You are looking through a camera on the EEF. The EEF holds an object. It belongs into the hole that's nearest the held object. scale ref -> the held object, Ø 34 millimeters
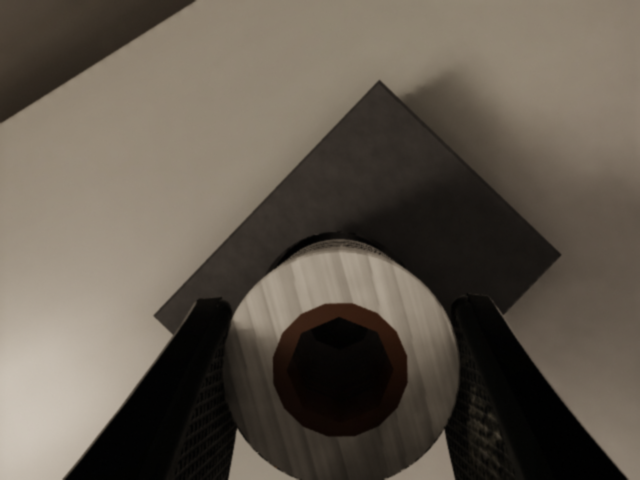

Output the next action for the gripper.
It's lined up and straight, so slide it straight in.

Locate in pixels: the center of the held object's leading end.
(339, 315)

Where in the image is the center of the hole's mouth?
(337, 314)

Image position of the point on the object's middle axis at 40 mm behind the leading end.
(339, 359)

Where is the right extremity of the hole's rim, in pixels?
(420, 314)

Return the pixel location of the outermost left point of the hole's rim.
(255, 313)

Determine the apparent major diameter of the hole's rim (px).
165 px

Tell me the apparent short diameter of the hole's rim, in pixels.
164 px

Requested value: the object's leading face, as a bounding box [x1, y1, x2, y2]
[263, 239, 416, 391]

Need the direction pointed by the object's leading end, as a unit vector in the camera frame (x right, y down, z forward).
[0.03, -0.03, 1.00]

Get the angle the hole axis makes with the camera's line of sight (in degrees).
8°

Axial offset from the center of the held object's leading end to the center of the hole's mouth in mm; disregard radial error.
Hard to tell from nearly end-on: about 0 to 9 mm. A look from the side would help.

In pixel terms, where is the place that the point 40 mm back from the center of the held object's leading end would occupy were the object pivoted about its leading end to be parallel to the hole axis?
(346, 352)

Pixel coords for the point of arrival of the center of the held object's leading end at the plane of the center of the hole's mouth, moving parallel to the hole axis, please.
(338, 311)
